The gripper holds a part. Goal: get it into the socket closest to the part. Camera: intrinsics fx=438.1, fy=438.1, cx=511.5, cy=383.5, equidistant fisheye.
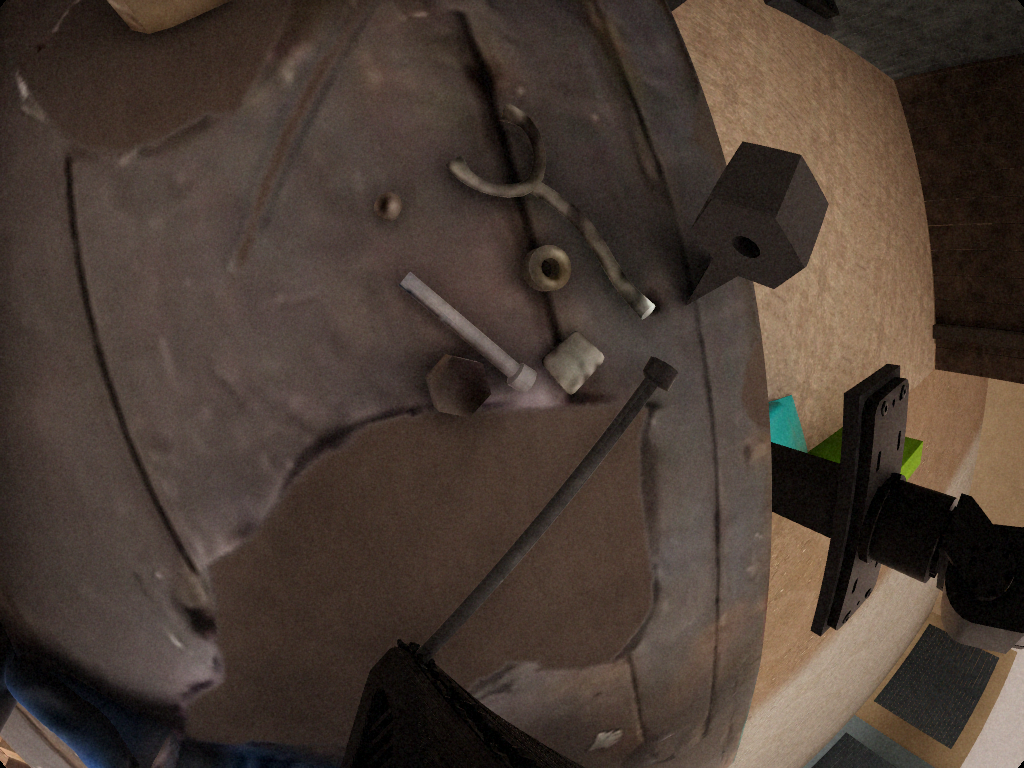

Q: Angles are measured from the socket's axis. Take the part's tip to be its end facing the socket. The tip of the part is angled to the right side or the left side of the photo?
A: It is angled to the right side.

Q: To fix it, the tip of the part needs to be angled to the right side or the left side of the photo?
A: It needs to be angled to the left side.

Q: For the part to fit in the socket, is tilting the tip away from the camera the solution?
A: Yes

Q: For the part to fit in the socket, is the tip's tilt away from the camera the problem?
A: No

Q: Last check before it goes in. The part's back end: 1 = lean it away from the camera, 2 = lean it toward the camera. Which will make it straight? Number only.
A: 2

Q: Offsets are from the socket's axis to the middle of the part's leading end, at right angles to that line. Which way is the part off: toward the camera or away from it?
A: Toward the camera, 5 mm.

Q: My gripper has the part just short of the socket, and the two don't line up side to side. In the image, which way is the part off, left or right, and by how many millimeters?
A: Left, 4 mm
